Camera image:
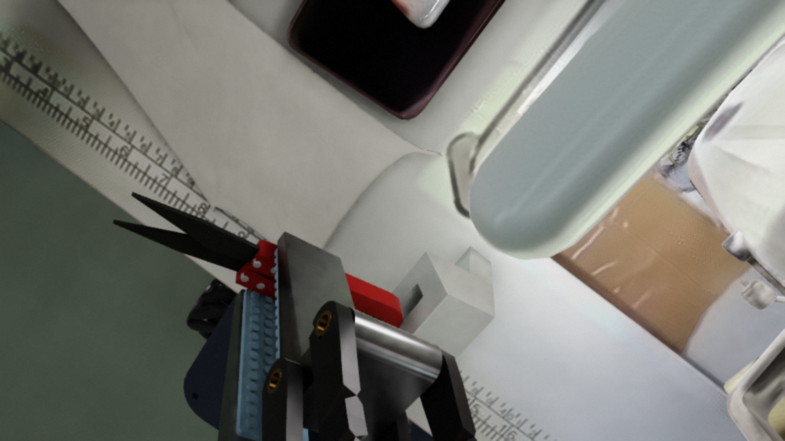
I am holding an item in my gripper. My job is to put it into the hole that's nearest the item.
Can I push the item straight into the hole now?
No. Turn the item 12° counterclockwise, as seen from its rear end. Shift the item 6.9 mm toward the top of the picture. Then guide it straight in.
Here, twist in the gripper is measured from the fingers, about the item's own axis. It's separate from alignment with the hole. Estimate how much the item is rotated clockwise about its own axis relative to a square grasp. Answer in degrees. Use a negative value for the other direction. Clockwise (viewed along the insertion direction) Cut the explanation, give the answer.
9
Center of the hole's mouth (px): (405, 306)
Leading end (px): (396, 321)
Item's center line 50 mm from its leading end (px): (290, 278)
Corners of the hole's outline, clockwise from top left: (417, 282), (423, 296), (394, 331), (389, 315)
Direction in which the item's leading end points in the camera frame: [0.77, 0.40, 0.50]
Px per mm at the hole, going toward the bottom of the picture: 2.5
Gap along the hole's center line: 1.3 mm
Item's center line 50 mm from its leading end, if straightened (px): (289, 275)
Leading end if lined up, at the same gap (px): (403, 305)
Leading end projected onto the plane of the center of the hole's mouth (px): (398, 322)
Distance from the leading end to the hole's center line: 6.9 mm
